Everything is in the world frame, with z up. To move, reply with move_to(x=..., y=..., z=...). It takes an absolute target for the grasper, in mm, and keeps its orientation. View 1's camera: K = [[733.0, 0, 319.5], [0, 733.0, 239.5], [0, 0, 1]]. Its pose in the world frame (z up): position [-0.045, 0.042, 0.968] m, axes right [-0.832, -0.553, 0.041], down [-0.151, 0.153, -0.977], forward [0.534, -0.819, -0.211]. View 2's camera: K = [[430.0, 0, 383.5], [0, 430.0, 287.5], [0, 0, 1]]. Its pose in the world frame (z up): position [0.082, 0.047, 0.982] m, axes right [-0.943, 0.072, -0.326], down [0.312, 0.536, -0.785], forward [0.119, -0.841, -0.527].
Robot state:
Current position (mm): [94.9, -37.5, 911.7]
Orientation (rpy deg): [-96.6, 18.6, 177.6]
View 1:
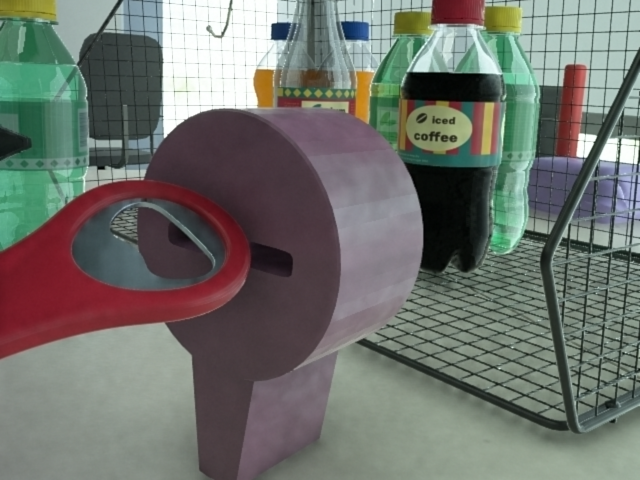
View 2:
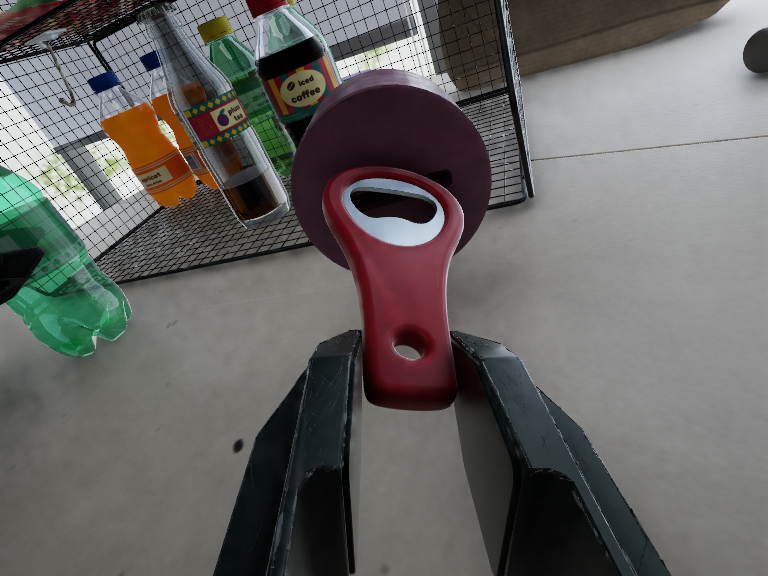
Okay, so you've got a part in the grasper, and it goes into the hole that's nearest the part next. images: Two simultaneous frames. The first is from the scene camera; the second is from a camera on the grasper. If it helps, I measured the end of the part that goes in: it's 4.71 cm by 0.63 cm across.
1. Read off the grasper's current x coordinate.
94.9 mm
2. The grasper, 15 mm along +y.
move_to(x=94.9, y=-22.5, z=911.7)
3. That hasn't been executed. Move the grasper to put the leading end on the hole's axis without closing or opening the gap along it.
move_to(x=97.6, y=-37.6, z=902.0)
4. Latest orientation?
[-96.6, 18.6, 177.6]
